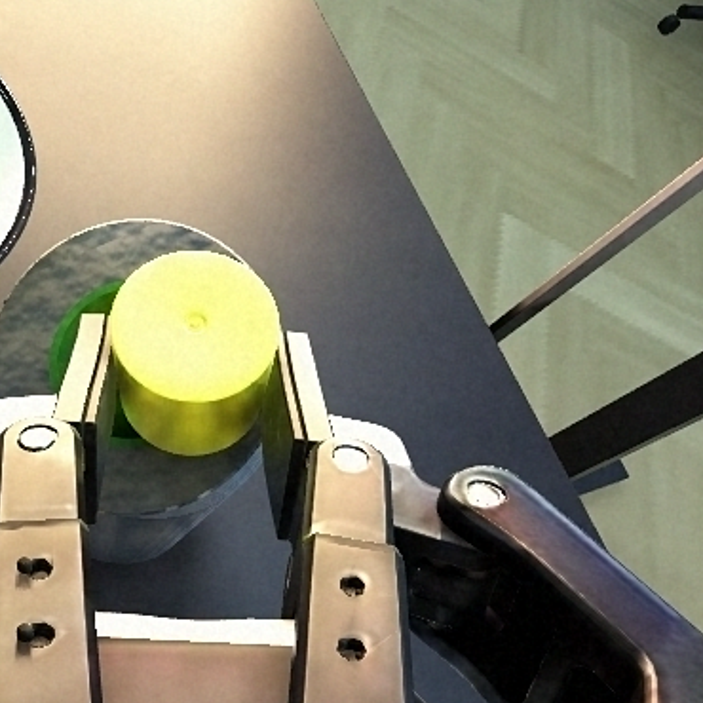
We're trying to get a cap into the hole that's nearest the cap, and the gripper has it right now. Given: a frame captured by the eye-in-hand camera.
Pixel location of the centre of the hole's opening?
(132, 361)
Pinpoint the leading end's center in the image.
(192, 386)
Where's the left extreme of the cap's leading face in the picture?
(119, 383)
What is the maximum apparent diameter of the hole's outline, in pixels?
155 px
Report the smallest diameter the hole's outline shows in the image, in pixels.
147 px
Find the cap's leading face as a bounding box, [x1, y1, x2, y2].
[119, 322, 264, 455]
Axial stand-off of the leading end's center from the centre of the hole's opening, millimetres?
5 mm
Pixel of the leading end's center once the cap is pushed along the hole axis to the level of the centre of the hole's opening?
(195, 390)
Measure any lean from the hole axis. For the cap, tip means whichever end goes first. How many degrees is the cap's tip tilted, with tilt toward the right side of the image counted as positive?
-8°
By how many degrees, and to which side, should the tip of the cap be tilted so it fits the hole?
8° to the right
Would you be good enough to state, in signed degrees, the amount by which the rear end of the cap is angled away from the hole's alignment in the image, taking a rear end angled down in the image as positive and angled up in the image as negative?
-12°
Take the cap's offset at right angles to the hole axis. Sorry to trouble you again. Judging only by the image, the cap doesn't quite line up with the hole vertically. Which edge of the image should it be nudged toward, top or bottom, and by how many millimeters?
Top, 7 mm
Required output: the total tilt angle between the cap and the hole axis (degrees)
15 degrees
